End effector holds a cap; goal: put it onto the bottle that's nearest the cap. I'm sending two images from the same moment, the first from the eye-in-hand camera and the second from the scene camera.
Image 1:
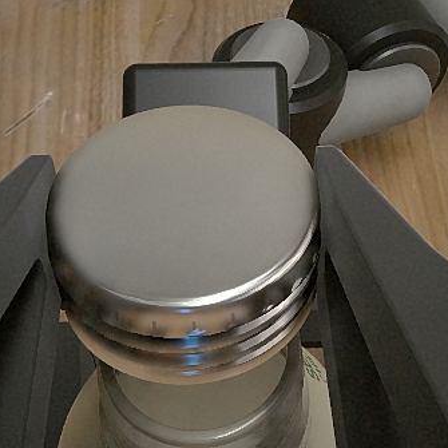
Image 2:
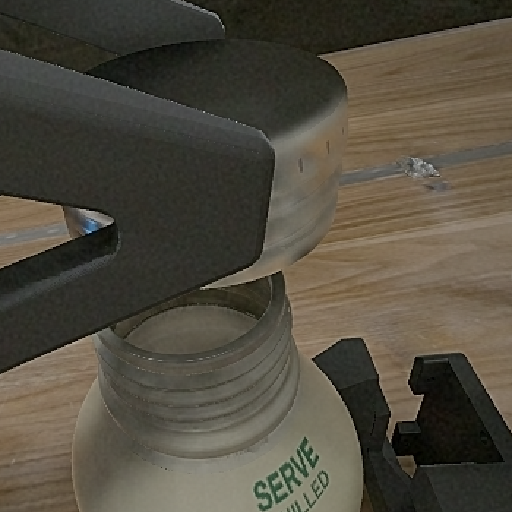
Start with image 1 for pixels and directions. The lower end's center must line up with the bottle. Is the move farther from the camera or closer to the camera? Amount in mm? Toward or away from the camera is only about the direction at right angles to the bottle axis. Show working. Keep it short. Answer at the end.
Image 1: lower end at (190, 267), bottle at (199, 341)
Image 2: lower end at (195, 198), bottle at (182, 283)
Let g be the gap along the axis, d the offset away from image 1's camera, and s the offset to the right in image 1
s ≈ -0.5 mm
In image 1 it looks 11.0 mm out along the axis: 0.47 g + 0.88 d = 11.0
In image 2 it looks 12.1 mm out along the axis: 0.73 g + 0.02 d - 0.69 s = 12.1
Solving: g = 16.0 mm, d = 4.0 mm
Answer: Closer, 4.0 mm
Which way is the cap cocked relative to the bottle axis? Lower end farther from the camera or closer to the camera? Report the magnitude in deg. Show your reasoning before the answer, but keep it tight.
Lower end at (190, 267)
10 mm back along its center line: (186, 225)
If it were straight, that would be at (186, 228)
The difference has a component of 3.2 px farther from the camera
At about 5.7 px/mm, that's 3.2 / 5.7 = 0.6 mm
Its rear end leans asin(0.6 / 10) = 3° that way, so its lower end points closer to the camera
Answer: Closer, 3 deg
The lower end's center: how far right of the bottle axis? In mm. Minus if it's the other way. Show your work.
Lower end at (190, 267), bottle at (199, 341)
Gap along the axis ≈ 16.2 mm
Pushed straight on, it lands at (195, 321)
Its miss has a component of 2.8 px left
Scale that way ≈ 6.07 px/mm
Offset = 2.8 / 6.07 = 0.5 mm
Answer: -0.5
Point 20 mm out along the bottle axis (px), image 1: (194, 274)
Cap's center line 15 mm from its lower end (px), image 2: (189, 101)
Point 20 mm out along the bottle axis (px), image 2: (166, 183)
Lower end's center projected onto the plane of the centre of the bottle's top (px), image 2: (204, 278)
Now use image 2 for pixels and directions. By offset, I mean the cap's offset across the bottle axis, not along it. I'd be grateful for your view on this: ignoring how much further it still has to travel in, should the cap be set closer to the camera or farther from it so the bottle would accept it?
closer
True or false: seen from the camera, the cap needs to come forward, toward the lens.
True
